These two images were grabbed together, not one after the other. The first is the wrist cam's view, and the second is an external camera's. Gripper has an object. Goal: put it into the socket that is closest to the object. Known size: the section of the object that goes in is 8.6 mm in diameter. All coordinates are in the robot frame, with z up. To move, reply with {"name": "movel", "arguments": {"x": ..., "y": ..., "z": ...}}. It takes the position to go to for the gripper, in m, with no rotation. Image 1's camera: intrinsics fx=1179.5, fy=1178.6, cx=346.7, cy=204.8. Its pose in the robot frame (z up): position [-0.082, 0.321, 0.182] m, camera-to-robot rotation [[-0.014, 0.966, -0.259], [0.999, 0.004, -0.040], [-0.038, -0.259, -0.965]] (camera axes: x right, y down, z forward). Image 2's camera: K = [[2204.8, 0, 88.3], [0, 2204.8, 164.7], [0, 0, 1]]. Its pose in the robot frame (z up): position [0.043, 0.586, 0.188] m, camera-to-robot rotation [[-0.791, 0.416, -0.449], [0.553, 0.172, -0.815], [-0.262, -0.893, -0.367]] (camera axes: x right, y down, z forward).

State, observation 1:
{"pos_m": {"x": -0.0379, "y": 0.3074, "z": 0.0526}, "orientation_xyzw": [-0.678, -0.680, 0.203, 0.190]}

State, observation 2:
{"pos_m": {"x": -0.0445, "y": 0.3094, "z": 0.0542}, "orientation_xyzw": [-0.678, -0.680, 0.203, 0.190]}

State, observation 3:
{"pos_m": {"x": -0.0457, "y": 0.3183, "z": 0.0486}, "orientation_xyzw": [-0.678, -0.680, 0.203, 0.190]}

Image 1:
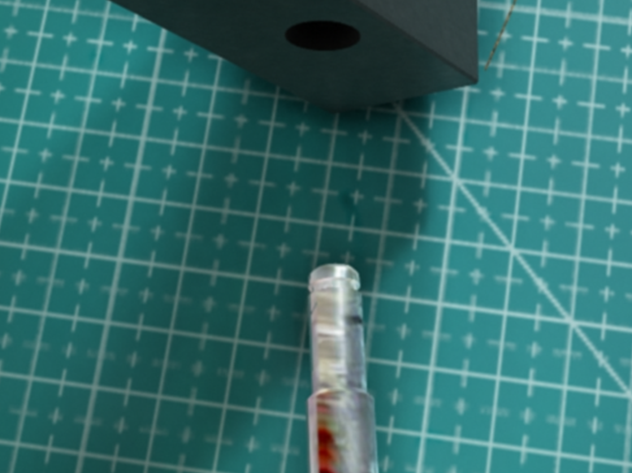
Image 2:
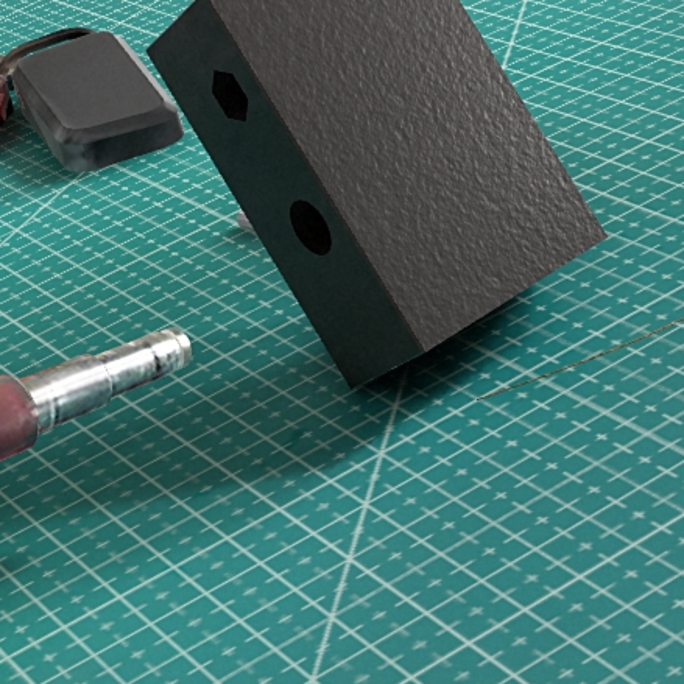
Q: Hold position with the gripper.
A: {"name": "movel", "arguments": {"x": -0.0457, "y": 0.3183, "z": 0.0486}}

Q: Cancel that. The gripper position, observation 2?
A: {"x": -0.0445, "y": 0.3094, "z": 0.0542}

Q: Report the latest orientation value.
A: [-0.678, -0.680, 0.203, 0.190]

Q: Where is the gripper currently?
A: {"x": -0.0457, "y": 0.3183, "z": 0.0486}
